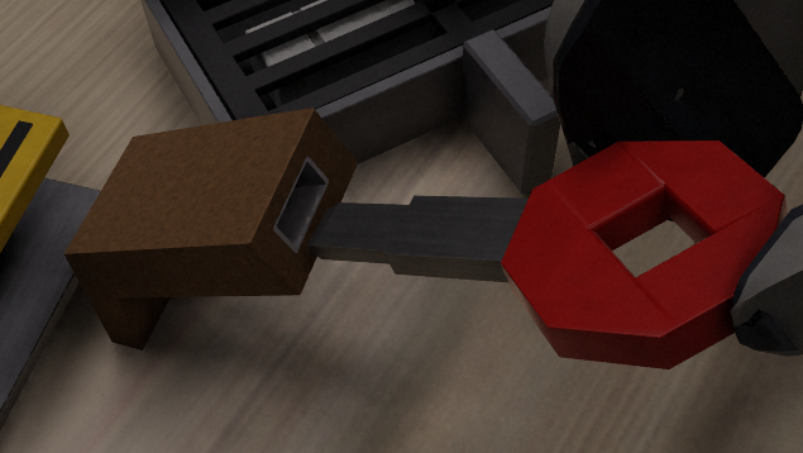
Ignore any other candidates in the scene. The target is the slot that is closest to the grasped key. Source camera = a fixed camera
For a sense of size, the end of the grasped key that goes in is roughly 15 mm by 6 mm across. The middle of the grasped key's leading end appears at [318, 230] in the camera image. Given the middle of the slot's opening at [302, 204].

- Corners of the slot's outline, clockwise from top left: [306, 160], [326, 183], [297, 248], [276, 226]
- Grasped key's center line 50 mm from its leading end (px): [557, 241]
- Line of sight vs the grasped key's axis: 54.5°
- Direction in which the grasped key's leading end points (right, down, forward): [-0.84, -0.04, 0.54]
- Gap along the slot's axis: 2.0 mm
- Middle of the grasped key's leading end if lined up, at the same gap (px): [309, 203]
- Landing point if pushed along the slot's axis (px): [310, 230]
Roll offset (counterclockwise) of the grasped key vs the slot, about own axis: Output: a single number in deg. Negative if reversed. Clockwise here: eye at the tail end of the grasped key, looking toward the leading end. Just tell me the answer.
-6.6
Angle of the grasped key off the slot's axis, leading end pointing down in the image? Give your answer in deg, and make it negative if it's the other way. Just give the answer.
-5.4
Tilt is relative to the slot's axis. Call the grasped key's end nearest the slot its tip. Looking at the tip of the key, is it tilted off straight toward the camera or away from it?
Toward
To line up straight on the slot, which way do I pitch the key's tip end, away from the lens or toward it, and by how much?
Away from the lens, 4.5°
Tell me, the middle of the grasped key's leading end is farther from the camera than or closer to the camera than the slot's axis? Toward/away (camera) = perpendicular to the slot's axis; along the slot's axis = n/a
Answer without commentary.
Farther
